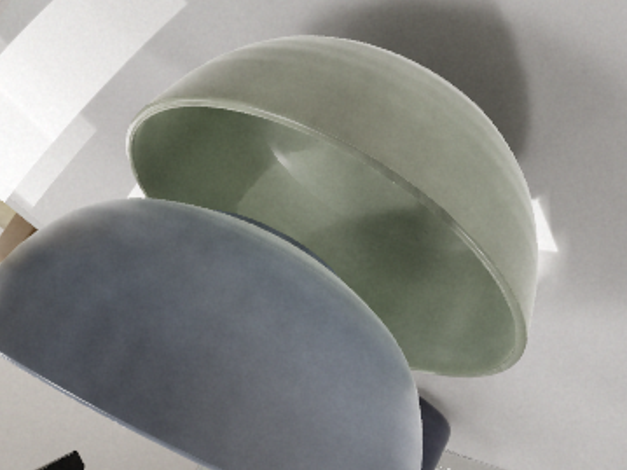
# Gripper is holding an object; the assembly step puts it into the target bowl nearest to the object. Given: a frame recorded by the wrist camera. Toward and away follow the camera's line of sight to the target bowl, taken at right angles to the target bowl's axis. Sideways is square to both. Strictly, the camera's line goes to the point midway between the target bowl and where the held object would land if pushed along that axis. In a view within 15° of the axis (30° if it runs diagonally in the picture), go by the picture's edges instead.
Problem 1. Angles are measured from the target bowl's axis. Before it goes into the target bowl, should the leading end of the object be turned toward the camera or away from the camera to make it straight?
toward

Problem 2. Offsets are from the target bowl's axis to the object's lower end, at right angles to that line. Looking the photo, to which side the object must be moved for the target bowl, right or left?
Right

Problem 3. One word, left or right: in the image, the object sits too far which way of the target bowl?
left

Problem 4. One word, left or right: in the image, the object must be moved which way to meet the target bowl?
right

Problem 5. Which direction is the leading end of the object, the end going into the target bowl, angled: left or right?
left
